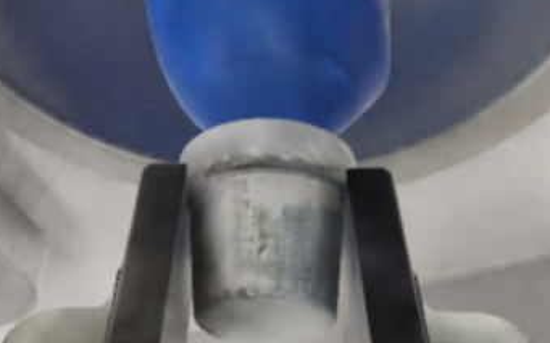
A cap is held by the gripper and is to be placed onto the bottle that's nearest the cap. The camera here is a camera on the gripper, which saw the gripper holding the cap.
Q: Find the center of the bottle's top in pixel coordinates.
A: (264, 97)
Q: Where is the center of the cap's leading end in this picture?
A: (267, 165)
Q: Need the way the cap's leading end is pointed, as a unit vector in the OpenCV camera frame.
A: [0.02, -0.88, 0.47]
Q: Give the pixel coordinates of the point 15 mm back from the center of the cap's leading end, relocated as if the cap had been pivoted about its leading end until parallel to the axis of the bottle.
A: (265, 246)
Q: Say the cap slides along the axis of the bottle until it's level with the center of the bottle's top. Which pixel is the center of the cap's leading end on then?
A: (270, 84)
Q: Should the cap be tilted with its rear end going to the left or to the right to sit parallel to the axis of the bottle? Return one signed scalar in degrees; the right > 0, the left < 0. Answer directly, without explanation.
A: -1
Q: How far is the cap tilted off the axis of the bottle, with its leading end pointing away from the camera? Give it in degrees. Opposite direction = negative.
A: -12
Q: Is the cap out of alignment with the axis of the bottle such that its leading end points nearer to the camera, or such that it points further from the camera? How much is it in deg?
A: 12° nearer
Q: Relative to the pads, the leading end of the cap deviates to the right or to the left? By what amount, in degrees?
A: 1° right
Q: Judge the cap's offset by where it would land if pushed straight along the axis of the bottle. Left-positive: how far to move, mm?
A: 0.8 mm
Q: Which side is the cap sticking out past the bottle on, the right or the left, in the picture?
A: right
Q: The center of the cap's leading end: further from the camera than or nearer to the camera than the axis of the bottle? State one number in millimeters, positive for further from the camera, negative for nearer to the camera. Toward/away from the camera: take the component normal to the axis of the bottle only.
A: -2.8
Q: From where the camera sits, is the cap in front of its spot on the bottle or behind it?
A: in front
